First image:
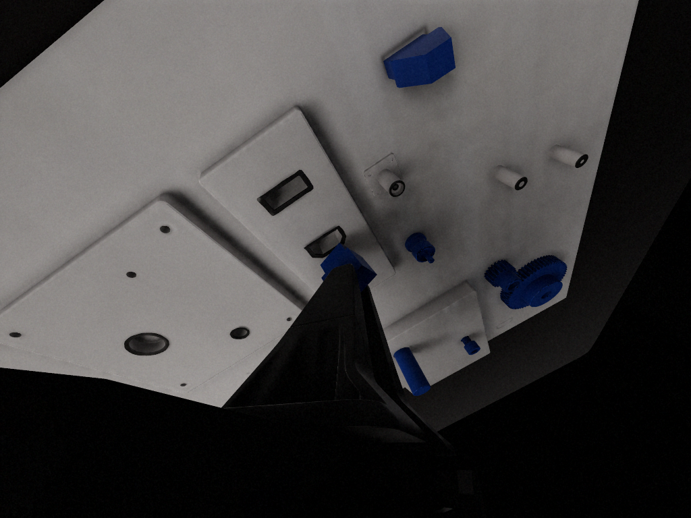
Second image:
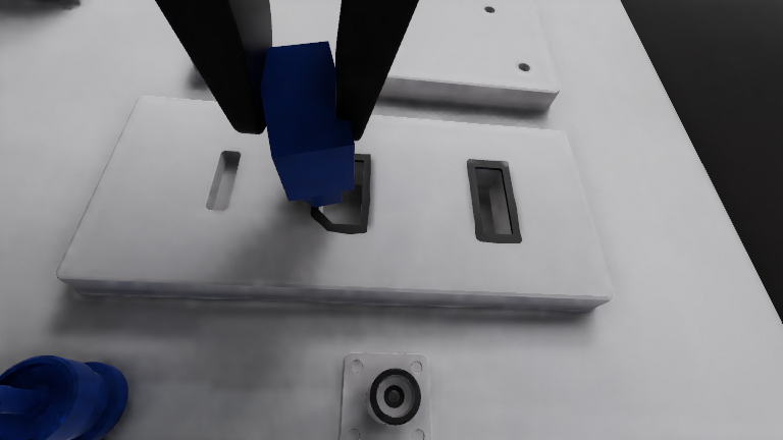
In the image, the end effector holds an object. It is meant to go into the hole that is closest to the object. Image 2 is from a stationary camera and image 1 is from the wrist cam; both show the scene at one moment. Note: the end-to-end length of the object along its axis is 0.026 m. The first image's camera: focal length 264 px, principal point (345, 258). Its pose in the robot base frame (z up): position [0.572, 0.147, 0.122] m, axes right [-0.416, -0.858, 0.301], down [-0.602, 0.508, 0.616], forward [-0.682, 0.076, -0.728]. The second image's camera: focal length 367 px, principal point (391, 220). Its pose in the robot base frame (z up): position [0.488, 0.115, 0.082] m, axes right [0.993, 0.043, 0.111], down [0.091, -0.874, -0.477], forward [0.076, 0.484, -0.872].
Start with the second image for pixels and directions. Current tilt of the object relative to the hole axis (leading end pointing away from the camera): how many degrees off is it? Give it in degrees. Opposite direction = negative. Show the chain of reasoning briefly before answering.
Leading end at (316, 172)
20 mm back along its center line: (306, 117)
If it were straight, that would be at (308, 105)
The difference has a component of 10.9 px closer to the camera
At about 4.25 px/mm, that's 10.9 / 4.25 = 2.6 mm
Its rear end leans asin(2.6 / 20) = 7° that way, so its leading end points farther from the camera
Answer: 7

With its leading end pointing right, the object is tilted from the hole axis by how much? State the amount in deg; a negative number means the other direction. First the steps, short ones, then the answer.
Leading end at (316, 172)
20 mm back along its center line: (306, 117)
If it were straight, that would be at (308, 105)
The difference has a component of 2.9 px left
At about 5.87 px/mm, that's 2.9 / 5.87 = 0.5 mm
Its rear end leans asin(0.5 / 20) = 1° that way, so its leading end points right
Answer: 1

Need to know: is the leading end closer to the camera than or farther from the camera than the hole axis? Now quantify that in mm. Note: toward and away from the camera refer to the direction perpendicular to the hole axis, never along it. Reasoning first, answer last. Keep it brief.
The second image: leading end at (316, 172), hole at (341, 189)
The first image: leading end at (334, 256), hole at (327, 244)
Let g be the gap along the axis, d the offset away from the second image's camera, and s the offset to the right in the second image
s ≈ -5.4 mm
In the second image it looks 3.8 mm out along the axis: 0.55 g + 0.84 d + 0.05 s = 3.8
In the first image it looks 0.9 mm across the axis (right is positive): -0.94 d - 0.34 s = 0.9
Solving: g = 5.9 mm, d = 1.0 mm
Answer: Farther, 1.0 mm

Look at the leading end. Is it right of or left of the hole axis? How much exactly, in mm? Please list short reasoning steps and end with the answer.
Leading end at (316, 172), hole at (341, 189)
Gap along the axis ≈ 5.9 mm
Pushed straight in, it lands at (318, 187)
Its miss has a component of 23.2 px left
Scale that way ≈ 4.26 px/mm
Offset = 23.2 / 4.26 = 5.4 mm
Answer: Left, 5.4 mm
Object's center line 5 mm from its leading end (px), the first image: (338, 261)
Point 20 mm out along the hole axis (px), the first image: (337, 267)
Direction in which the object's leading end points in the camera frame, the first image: [-0.41, -0.55, 0.73]
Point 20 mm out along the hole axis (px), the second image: (340, 132)
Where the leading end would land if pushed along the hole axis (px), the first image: (331, 250)

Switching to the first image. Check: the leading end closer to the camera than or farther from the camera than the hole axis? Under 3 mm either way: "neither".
Farther

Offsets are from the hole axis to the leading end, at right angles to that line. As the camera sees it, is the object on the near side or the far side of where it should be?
the far side
